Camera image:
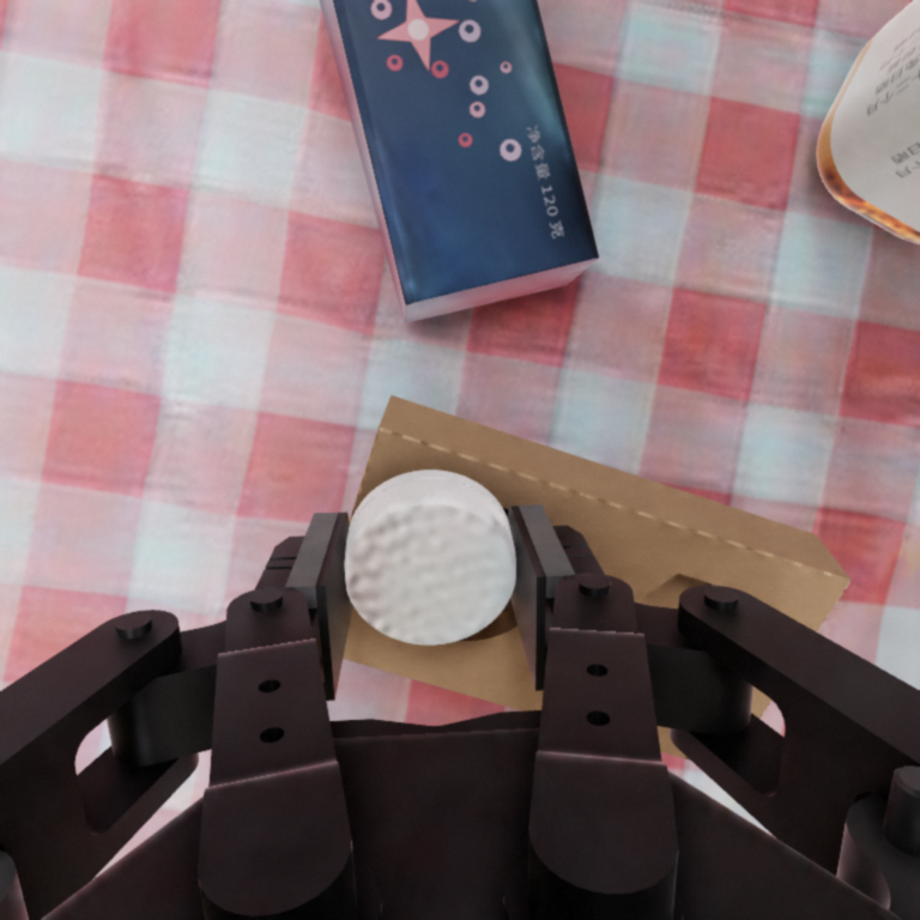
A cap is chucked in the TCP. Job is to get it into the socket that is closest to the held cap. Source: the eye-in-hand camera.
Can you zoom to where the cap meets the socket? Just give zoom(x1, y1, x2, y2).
zoom(280, 320, 660, 700)
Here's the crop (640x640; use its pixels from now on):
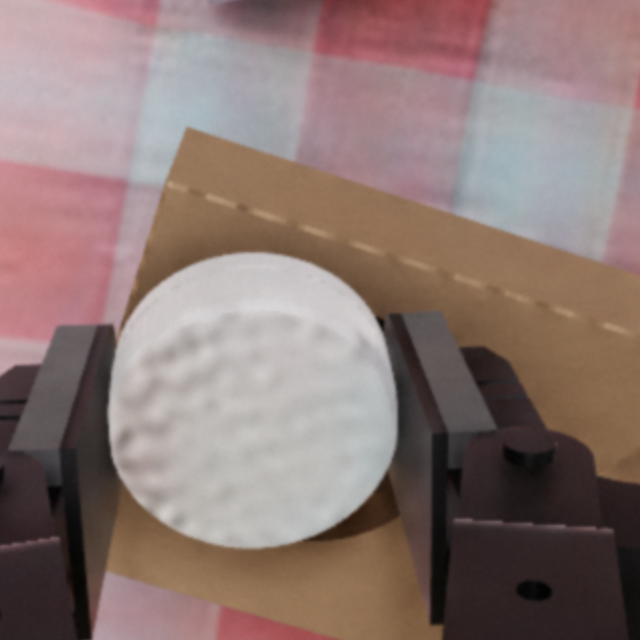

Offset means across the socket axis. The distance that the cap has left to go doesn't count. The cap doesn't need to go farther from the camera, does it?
Yes, it does.

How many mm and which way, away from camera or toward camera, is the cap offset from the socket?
10.0 mm toward the camera.

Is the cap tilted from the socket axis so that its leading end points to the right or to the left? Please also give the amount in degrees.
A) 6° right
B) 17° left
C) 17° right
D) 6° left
D

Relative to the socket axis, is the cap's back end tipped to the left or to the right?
right

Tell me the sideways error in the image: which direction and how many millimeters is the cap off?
Left, 8.4 mm

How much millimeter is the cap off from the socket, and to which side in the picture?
8.4 mm to the left

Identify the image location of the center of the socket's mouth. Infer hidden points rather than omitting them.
(310, 426)

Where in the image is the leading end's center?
(252, 377)

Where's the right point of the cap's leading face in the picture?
(388, 385)

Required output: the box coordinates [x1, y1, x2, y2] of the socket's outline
[170, 301, 450, 541]

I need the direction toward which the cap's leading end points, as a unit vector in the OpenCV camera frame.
[-0.06, -0.41, 0.91]

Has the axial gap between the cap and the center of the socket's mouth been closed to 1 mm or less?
no

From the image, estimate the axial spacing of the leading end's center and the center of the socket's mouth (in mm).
5.3 mm

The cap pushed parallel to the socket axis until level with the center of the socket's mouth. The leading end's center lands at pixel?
(255, 356)
